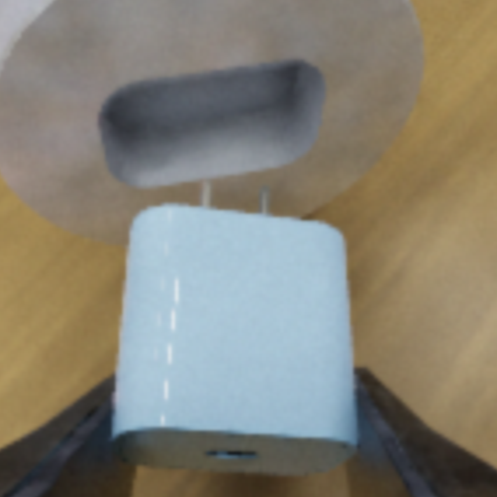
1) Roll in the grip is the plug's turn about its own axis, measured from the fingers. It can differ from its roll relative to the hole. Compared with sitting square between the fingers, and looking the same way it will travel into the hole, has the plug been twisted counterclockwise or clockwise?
clockwise
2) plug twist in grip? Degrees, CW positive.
+14°
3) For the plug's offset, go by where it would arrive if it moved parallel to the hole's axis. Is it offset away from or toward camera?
Away
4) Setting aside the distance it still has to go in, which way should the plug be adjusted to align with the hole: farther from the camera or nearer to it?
Nearer
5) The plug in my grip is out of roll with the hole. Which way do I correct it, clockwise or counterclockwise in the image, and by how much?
Counterclockwise, by 10°.
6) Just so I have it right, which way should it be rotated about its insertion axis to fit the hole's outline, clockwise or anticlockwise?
Anticlockwise
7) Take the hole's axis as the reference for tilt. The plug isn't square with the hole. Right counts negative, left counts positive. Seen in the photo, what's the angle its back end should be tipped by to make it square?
-13°
